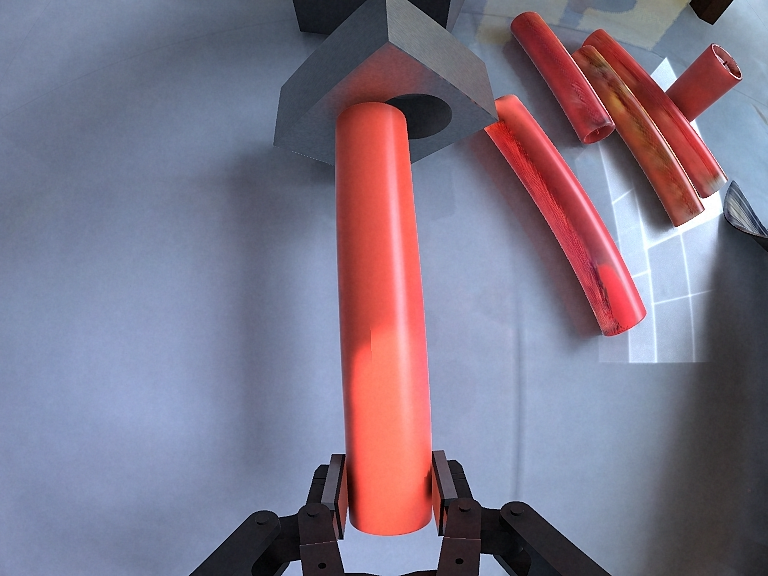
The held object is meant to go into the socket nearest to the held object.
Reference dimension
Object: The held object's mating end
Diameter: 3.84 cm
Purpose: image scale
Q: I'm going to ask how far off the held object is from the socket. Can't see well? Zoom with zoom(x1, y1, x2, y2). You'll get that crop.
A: zoom(200, 0, 560, 360)
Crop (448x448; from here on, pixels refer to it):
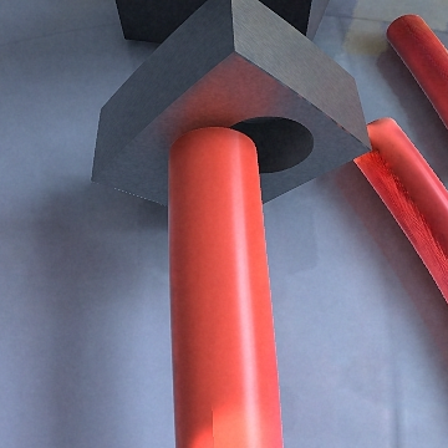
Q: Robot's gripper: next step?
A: Move the held object 23.2 mm right. Then slide it straight in.
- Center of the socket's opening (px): (265,147)
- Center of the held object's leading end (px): (212,152)
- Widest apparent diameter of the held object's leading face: 87 px
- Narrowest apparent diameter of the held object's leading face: 51 px
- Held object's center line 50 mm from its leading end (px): (216,254)
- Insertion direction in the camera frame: [-0.03, -0.98, 0.19]
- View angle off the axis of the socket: 53°
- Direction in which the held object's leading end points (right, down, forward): [-0.04, -0.98, 0.19]
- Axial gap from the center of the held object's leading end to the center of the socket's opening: 3.0 mm
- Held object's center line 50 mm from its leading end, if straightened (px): (215,254)
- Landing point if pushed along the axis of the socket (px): (212,147)
